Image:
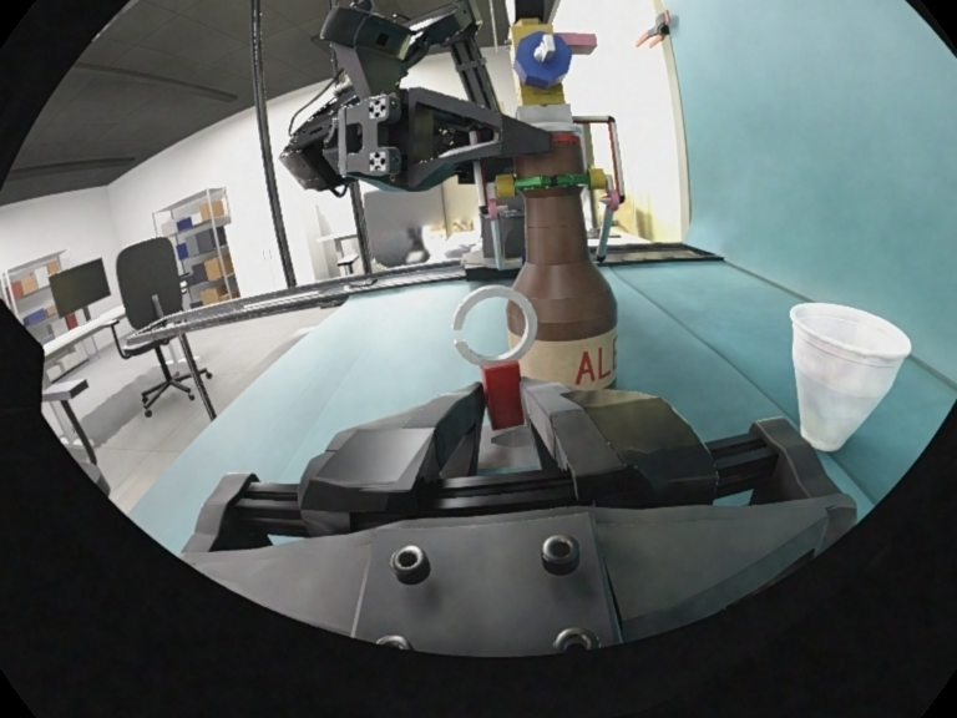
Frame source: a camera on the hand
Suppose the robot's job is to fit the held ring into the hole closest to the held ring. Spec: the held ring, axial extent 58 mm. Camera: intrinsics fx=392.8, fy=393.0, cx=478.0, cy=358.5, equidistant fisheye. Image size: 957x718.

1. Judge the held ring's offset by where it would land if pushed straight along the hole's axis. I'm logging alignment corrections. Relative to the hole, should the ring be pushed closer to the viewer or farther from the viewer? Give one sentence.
It should be pushed closer to the viewer.
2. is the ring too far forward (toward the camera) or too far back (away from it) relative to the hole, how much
too far back, 8.2 mm
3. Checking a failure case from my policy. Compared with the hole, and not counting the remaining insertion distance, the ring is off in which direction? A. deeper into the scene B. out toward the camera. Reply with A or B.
A
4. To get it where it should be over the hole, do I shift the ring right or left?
right
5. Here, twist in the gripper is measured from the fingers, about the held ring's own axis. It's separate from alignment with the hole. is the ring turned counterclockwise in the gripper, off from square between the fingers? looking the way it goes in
yes
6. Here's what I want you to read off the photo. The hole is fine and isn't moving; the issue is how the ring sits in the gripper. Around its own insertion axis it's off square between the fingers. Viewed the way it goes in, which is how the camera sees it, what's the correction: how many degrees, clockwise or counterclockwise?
9 degrees clockwise
